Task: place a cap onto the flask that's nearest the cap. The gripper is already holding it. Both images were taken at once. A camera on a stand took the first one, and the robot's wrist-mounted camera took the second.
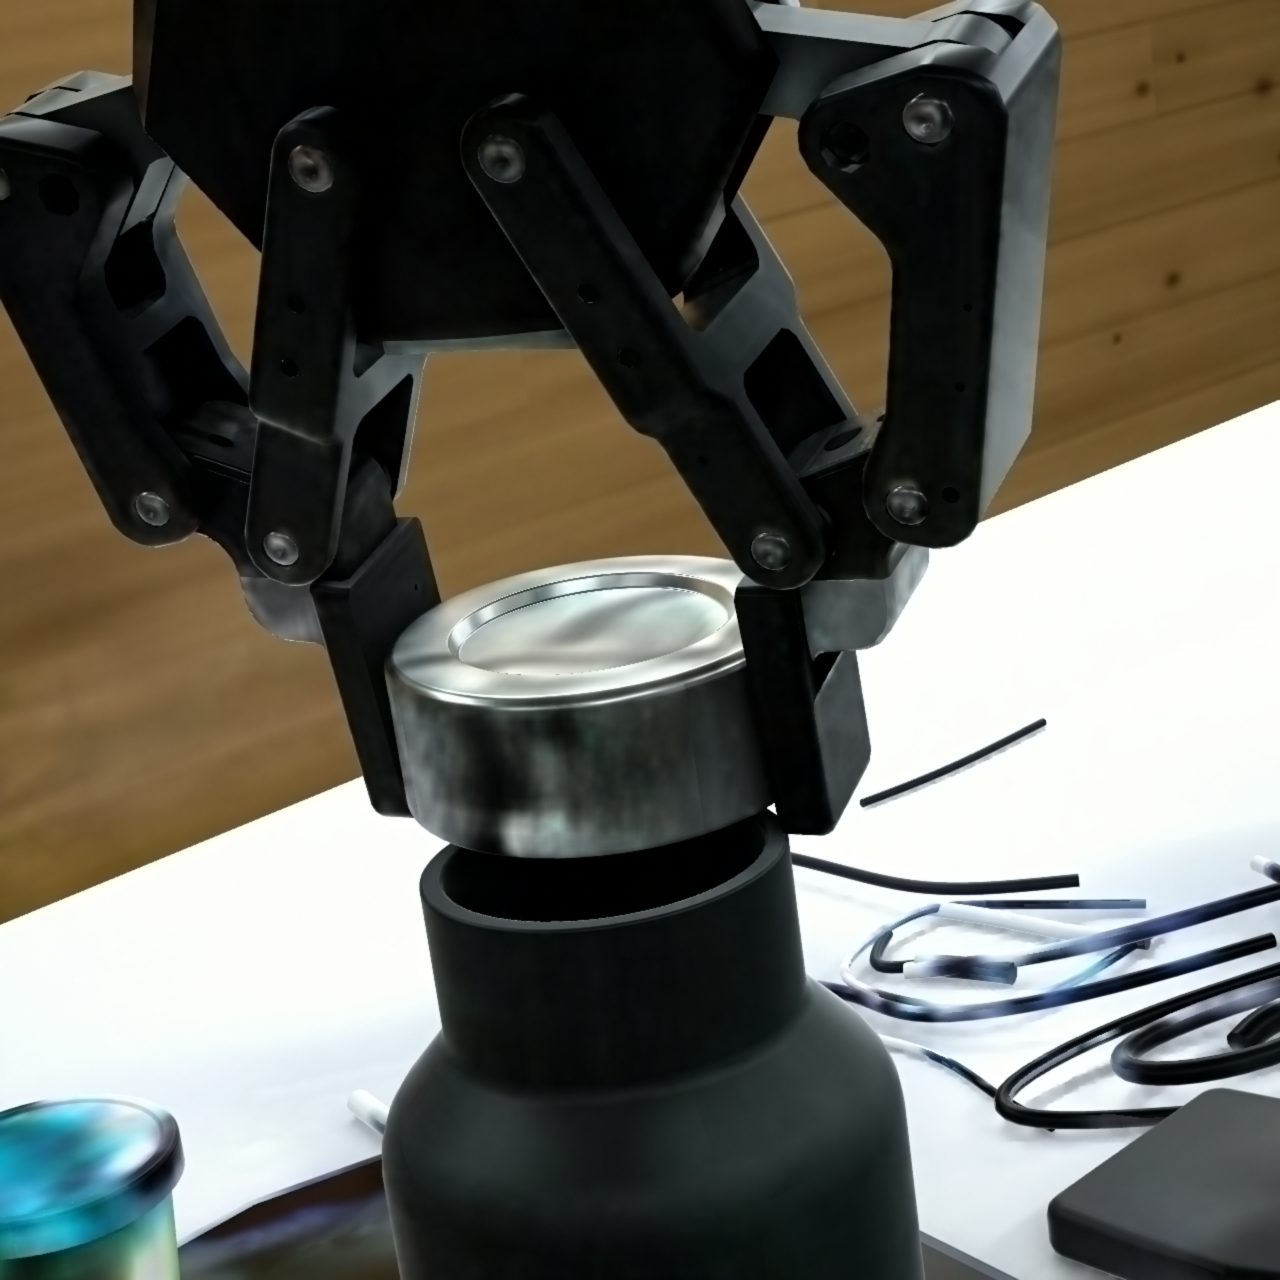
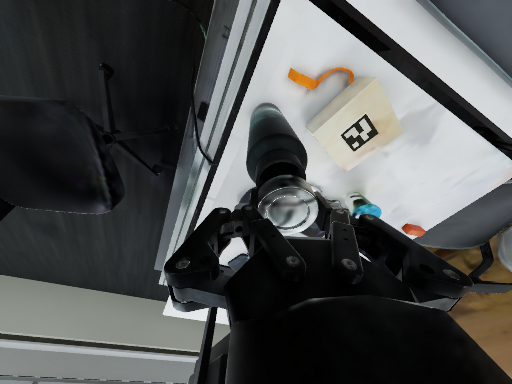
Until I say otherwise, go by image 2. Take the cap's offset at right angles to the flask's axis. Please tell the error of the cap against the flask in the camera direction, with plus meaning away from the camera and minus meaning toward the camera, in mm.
+17.9 mm

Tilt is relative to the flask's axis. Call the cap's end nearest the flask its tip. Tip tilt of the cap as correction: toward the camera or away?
As correction, the tip should be tilted 3° toward the camera.
